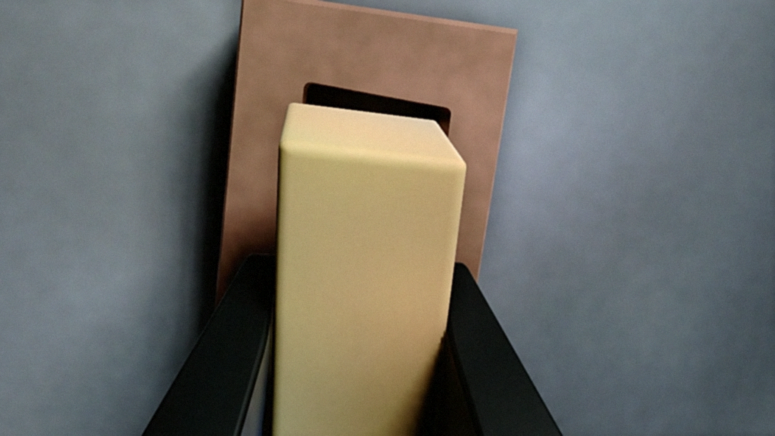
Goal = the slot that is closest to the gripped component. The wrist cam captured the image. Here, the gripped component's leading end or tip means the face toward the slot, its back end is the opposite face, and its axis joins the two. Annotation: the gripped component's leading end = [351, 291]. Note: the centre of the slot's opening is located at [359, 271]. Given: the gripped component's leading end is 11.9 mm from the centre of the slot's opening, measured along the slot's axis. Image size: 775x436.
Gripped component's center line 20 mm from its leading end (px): [358, 362]
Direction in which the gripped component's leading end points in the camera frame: [-0.10, -0.37, 0.92]
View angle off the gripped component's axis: 28.2°
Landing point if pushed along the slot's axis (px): [350, 271]
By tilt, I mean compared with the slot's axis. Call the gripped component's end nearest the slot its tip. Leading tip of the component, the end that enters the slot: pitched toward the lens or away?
Toward the lens
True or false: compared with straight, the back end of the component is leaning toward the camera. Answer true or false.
false
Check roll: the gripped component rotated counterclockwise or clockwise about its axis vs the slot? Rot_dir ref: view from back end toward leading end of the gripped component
Counterclockwise
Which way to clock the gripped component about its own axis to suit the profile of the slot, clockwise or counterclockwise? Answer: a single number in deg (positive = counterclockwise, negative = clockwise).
-3.2
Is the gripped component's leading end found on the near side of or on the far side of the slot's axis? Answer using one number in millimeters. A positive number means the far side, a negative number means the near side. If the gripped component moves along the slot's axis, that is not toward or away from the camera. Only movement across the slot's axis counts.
0
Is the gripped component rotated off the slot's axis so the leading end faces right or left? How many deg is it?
Left, 0.8°
